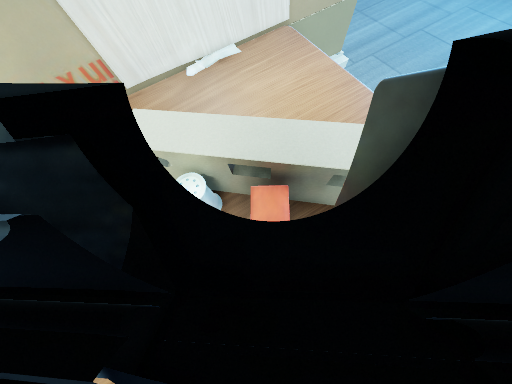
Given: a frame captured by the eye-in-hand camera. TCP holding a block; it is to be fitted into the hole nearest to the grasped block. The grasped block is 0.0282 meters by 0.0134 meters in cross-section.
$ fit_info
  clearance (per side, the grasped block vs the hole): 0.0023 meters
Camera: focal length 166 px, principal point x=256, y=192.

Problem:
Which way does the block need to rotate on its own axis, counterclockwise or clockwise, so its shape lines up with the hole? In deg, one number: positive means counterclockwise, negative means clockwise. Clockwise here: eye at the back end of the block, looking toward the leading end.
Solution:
0
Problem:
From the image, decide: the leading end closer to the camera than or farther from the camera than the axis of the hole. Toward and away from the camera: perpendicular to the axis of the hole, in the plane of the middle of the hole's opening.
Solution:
Farther
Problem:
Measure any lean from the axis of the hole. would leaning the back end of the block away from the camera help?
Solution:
no
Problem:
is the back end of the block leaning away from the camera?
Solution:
yes
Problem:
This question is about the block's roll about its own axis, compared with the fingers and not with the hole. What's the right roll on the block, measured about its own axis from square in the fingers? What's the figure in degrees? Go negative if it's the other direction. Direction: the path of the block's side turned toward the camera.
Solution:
2
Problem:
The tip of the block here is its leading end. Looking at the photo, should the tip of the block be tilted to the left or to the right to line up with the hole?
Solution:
To the right.
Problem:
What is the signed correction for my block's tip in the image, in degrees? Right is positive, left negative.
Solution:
10°
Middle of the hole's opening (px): x=250, y=171
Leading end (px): x=269, y=187
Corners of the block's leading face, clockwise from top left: x=250, y=185, x=288, y=185, x=286, y=188, x=252, y=189
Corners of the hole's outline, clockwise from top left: x=227, y=163, x=271, y=168, x=270, y=178, x=232, y=174
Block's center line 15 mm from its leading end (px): x=269, y=206
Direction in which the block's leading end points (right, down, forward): [-0.01, -0.99, 0.17]
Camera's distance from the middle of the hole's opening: 13.1 cm
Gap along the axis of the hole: 8.7 mm
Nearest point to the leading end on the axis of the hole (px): x=248, y=181
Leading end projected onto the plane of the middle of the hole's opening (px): x=270, y=177
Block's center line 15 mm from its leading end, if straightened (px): x=266, y=205
